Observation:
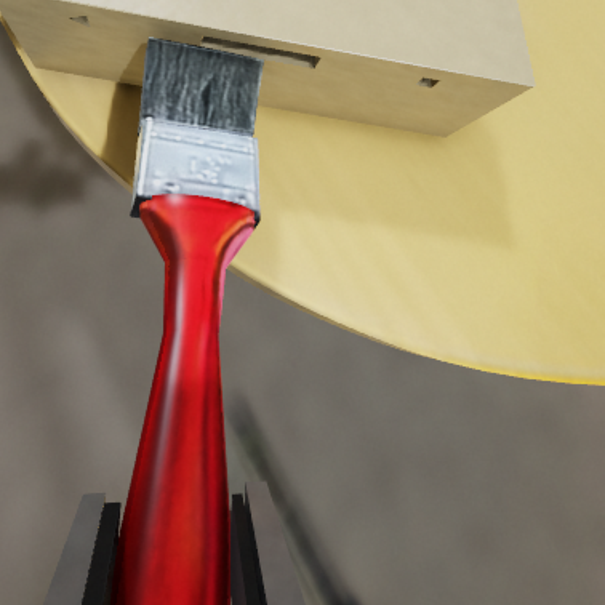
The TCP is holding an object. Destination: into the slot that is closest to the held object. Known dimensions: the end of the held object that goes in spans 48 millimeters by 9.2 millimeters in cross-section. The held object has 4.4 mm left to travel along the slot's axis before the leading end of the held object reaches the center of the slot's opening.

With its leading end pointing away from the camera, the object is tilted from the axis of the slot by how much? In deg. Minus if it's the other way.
21
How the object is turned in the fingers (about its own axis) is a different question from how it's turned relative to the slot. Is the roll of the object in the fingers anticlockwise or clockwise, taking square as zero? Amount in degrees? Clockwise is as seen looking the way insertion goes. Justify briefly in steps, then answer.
Across its leading end, its midline runs from [147, 44] to [261, 67]
Square in the fingers, that would run from [146, 51] to [263, 60]
So it's rolled about 9° clockwise
So: clockwise, 9°
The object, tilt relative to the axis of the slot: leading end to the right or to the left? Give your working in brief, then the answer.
Leading end at [205, 55]
50 mm back along its center line: [201, 156]
If it were straight, that would be at [182, 177]
The difference has a component of 17.5 px to the right
At about 2.94 px/mm, that's 17.5 / 2.94 = 6.0 mm
Its rear end leans asin(6.0 / 50) = 7° that way, so its leading end points to the left
So: left
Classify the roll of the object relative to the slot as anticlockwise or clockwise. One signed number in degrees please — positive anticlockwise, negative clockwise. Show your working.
Across its leading end, its midline runs from [147, 44] to [261, 67]
Matched to the slot, that would run from [146, 50] to [262, 61]
So it's rolled about 8° clockwise
So: -8
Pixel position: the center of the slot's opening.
[260, 52]
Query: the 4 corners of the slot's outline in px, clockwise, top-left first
[201, 35], [321, 57], [314, 68], [200, 48]
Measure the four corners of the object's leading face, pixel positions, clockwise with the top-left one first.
[148, 35], [264, 59], [257, 74], [145, 52]
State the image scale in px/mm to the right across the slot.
2.4
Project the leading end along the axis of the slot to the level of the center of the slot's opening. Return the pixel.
[207, 46]
